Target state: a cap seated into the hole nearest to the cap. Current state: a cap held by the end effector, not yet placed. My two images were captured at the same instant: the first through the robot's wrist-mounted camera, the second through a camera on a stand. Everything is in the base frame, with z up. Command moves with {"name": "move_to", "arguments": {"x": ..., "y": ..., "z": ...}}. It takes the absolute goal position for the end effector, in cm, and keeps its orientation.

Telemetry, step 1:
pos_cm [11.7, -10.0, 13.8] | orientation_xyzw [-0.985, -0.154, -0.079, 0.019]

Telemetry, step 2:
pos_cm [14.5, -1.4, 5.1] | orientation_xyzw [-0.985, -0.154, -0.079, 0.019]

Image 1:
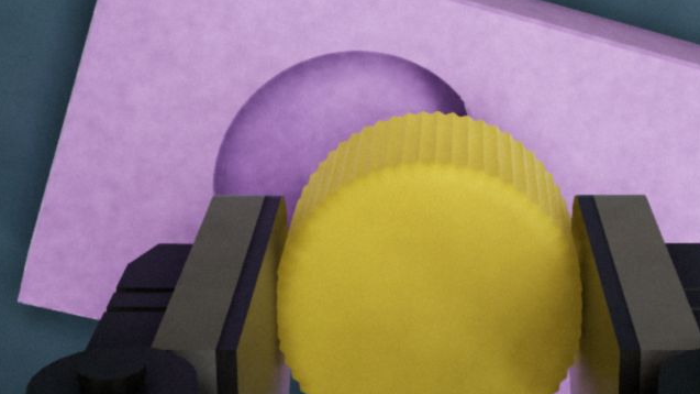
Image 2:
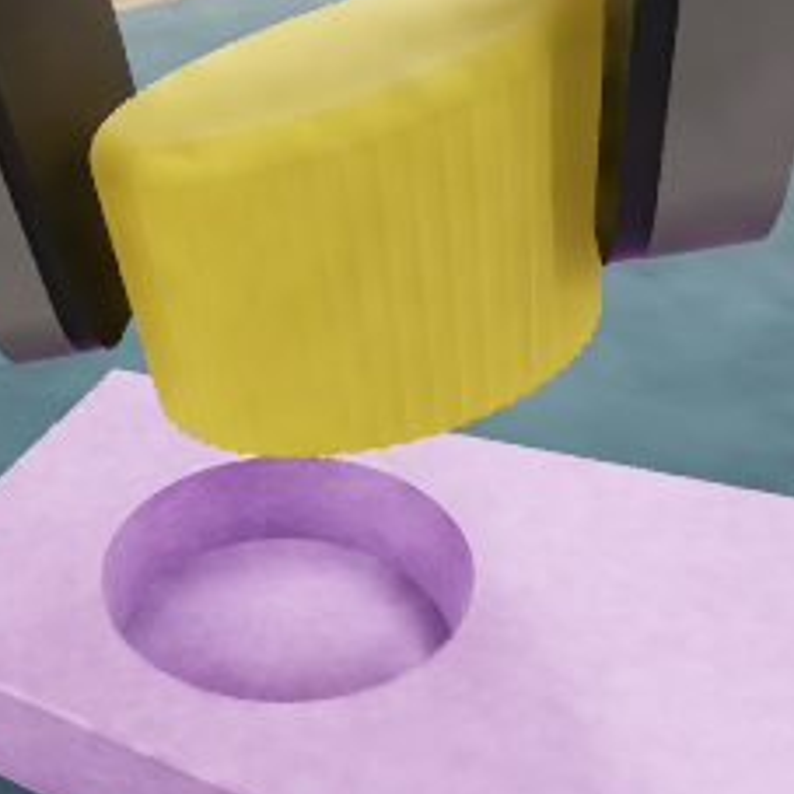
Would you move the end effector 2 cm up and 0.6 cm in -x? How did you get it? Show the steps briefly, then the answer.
Now at [14.5, -1.4, 5.1]
Move by [-0.6, 0.0, 2.0]
x: 14.5 - 0.6 = 13.9
y: -1.4 + 0.0 = -1.4
z: 5.1 + 2.0 = 7.1
=> {"name": "move_to", "arguments": {"x": 13.9, "y": -1.4, "z": 7.1}}
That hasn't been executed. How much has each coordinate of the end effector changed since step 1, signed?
[2.8, 8.6, -8.7]
